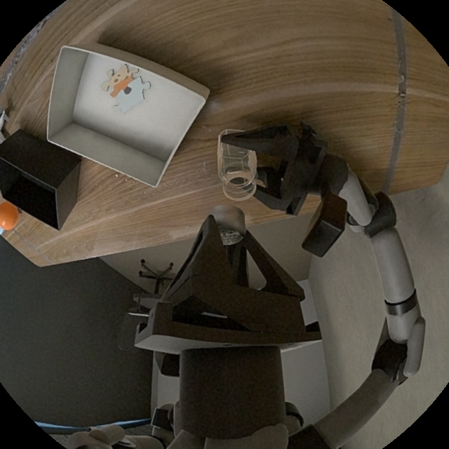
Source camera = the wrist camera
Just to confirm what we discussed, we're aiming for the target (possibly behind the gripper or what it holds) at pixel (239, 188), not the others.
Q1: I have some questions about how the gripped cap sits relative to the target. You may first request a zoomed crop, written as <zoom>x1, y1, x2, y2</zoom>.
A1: <zoom>160, 140, 260, 240</zoom>
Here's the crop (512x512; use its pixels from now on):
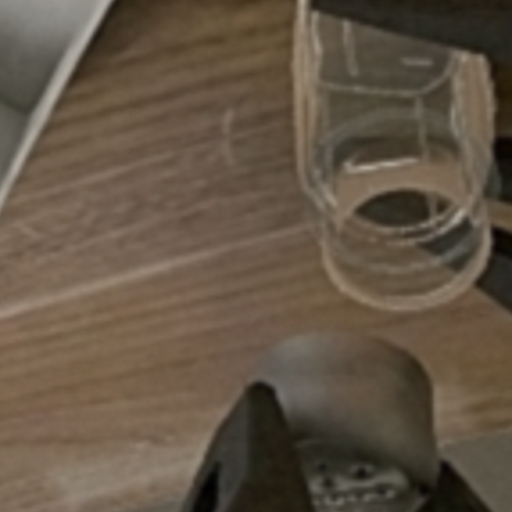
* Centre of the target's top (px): (406, 247)
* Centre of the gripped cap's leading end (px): (338, 396)
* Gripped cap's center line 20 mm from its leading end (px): (334, 490)
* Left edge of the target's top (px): (320, 252)
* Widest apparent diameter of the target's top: 169 px
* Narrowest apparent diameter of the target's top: 133 px
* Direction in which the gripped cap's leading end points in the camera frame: [0.04, -0.79, 0.62]
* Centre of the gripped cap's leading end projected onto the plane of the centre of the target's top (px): (337, 326)
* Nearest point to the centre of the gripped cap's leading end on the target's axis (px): (414, 316)
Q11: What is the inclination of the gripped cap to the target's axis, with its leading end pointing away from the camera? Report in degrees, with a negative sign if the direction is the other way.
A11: -3
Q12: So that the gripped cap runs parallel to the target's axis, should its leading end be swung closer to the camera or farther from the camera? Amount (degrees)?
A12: Farther, 3°
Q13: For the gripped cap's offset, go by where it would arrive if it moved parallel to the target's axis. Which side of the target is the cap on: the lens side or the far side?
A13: the far side
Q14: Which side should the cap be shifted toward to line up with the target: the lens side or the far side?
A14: the lens side
